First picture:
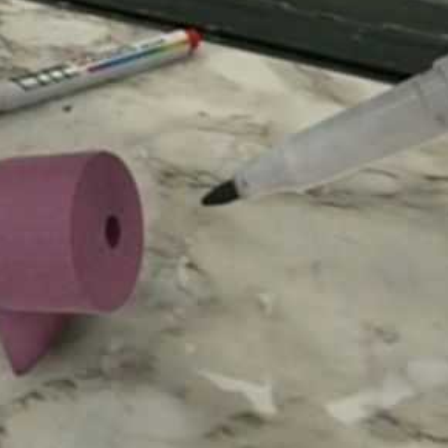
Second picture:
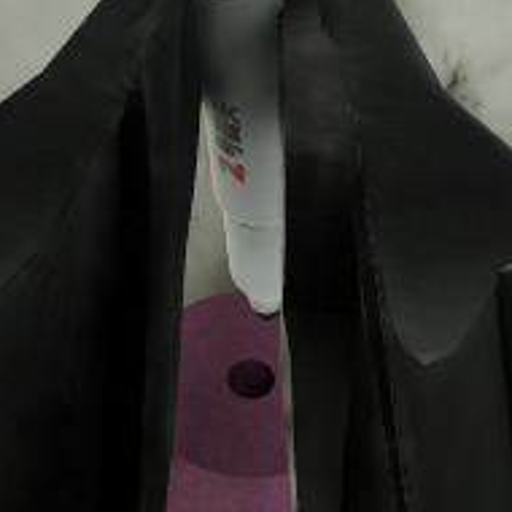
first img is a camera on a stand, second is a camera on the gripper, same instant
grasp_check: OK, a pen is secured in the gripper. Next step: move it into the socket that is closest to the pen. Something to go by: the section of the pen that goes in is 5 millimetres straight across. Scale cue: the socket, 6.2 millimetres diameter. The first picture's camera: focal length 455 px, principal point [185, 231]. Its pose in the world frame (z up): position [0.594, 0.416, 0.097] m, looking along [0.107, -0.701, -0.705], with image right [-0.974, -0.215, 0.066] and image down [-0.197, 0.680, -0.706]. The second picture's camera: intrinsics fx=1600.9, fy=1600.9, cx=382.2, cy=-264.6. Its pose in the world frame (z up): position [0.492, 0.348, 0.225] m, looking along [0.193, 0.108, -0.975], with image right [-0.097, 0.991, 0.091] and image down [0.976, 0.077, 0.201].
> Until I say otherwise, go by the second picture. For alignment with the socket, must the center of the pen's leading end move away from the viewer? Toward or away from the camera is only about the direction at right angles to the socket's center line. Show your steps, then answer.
The second picture: leading end at [268, 319], socket at [250, 378]
The first picture: leading end at [201, 203], socket at [113, 231]
Let g be the gap along the axis, d the offset away from the second picture's camera, and s the offset to the right in the second picture
s ≈ 1.3 mm
In the second picture it looks 6.9 mm out along the axis: 0.64 g + 0.77 d = 6.9
In the first picture it looks -4.3 mm across the axis (down is positive): 0.79 d + 0.61 s = -4.3
Solving: g = 18.5 mm, d = -6.4 mm
Final answer: Yes
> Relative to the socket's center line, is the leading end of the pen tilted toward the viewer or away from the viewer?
Away
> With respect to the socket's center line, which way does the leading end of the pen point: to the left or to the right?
Right
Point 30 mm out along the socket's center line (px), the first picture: [277, 228]
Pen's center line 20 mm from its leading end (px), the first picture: [321, 152]
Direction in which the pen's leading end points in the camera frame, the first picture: [-0.84, 0.33, 0.44]
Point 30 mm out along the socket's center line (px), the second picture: [270, 208]
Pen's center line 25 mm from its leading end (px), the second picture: [263, 229]
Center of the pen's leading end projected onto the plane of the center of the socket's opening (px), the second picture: [255, 421]
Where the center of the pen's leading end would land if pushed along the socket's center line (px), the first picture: [99, 207]
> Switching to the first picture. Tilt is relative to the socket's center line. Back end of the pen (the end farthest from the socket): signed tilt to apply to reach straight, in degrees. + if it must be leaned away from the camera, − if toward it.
9°
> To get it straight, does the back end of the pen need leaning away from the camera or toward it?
Away from the camera
